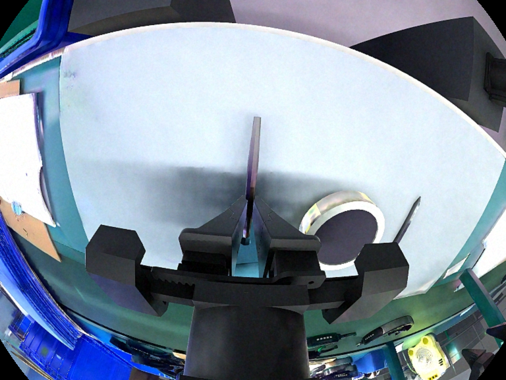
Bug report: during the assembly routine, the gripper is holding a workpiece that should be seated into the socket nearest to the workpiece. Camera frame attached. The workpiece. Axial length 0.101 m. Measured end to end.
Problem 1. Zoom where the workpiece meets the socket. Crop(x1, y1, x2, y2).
crop(200, 190, 300, 290)
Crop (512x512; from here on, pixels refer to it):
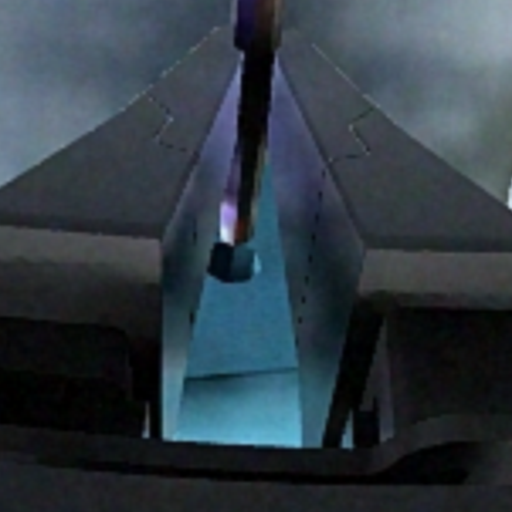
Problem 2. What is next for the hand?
Swing the workpiece's back end 4° right, pivoting on its leading end. Then push it straight in.
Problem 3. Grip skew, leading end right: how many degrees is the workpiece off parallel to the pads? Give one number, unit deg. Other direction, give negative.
-1
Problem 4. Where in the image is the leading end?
(236, 234)
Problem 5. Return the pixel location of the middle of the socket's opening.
(230, 262)
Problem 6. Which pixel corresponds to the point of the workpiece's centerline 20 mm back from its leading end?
(245, 140)
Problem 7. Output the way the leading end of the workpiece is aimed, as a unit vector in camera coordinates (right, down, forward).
[-0.09, 0.89, 0.44]
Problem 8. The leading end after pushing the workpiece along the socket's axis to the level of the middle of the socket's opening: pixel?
(231, 262)
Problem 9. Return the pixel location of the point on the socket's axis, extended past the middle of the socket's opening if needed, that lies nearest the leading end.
(235, 233)
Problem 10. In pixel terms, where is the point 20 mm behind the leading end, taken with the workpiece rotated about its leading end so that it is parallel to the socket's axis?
(252, 143)
